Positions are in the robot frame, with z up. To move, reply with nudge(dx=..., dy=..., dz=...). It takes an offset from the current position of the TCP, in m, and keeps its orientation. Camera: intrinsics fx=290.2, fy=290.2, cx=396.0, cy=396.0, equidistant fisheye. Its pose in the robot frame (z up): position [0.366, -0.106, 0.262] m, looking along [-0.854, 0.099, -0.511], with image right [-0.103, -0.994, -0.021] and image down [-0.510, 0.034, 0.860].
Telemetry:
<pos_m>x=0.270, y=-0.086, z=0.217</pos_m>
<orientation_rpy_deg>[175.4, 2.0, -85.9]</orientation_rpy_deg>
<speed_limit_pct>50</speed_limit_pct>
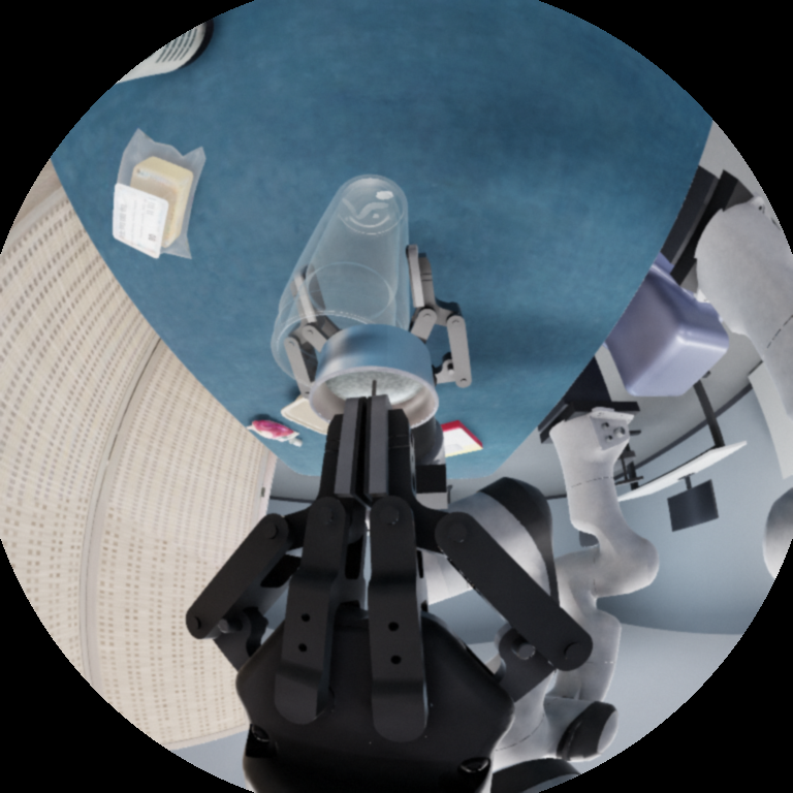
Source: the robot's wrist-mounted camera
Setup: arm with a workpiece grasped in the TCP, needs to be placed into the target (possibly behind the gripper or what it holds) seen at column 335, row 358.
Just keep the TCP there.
nudge(dx=0.000, dy=0.000, dz=0.000)

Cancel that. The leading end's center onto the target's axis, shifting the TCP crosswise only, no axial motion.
nudge(dx=-0.002, dy=0.019, dz=0.000)
